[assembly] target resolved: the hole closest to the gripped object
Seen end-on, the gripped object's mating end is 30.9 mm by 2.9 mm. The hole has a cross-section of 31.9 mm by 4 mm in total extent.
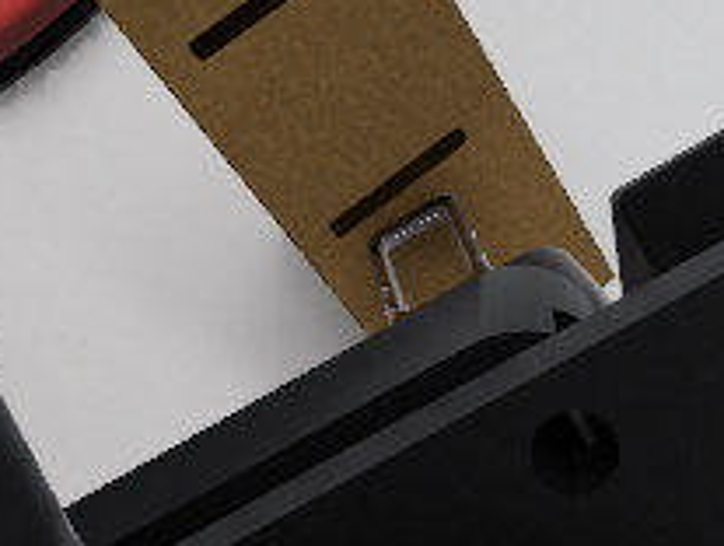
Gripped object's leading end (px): x=409, y=216
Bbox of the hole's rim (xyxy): [329, 127, 467, 239]
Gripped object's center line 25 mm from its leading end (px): x=437, y=288
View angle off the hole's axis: 27°
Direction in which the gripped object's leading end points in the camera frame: [-0.29, -0.56, 0.78]
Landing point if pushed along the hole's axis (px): x=407, y=213
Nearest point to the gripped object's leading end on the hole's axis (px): x=401, y=184
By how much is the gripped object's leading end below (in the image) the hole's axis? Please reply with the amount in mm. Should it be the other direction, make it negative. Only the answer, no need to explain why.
6.7
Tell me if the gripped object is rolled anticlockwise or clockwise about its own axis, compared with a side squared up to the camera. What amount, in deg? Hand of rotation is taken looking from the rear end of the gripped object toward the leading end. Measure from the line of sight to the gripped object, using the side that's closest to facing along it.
Anticlockwise, 11°
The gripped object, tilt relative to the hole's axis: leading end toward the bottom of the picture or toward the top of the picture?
Up
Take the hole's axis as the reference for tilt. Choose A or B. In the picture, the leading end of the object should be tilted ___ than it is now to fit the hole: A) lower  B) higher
A
